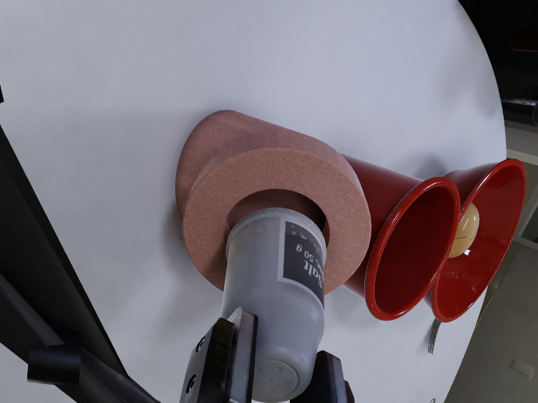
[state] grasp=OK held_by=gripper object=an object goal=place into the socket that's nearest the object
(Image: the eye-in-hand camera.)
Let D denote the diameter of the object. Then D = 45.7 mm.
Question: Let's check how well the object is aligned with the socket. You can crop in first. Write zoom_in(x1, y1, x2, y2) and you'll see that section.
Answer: zoom_in(120, 103, 420, 403)
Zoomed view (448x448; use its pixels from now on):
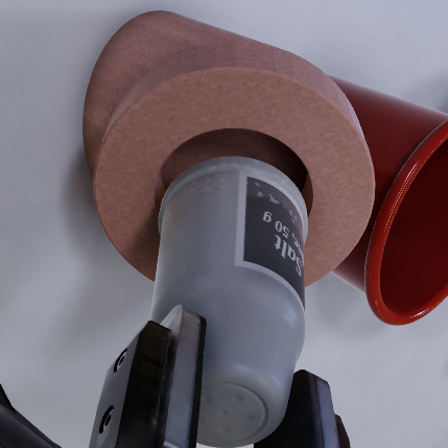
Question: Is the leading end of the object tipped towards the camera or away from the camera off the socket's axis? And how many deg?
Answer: 0°
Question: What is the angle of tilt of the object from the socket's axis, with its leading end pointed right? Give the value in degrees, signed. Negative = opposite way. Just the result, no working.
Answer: 1
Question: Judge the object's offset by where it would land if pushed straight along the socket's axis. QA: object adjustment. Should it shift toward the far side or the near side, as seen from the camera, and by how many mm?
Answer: Near side, 6.1 mm
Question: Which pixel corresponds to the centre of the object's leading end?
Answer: (233,217)
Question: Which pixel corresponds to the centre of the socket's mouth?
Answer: (233,198)
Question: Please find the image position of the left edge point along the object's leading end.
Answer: (160,215)
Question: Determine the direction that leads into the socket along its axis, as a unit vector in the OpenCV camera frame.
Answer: [0.02, -0.49, 0.87]
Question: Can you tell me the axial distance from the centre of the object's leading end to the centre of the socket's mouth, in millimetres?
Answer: 1.6
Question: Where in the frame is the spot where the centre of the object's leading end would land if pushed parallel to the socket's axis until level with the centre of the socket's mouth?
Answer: (233,214)
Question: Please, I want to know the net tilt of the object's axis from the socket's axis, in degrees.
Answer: 1
